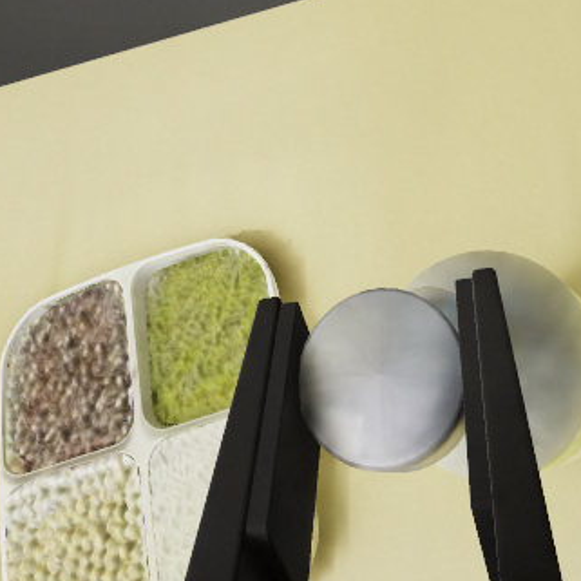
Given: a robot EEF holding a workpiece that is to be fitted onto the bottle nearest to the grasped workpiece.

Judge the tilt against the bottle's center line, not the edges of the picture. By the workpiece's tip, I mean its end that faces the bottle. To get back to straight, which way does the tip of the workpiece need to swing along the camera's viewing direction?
Toward the camera
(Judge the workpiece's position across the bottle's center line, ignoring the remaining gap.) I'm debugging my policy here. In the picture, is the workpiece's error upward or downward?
Downward
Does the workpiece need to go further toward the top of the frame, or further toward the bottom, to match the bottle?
Further toward the top
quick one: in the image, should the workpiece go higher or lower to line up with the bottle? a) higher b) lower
a
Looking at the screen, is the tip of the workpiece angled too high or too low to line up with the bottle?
Too low
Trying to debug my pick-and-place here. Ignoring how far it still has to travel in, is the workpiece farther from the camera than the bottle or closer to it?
Closer
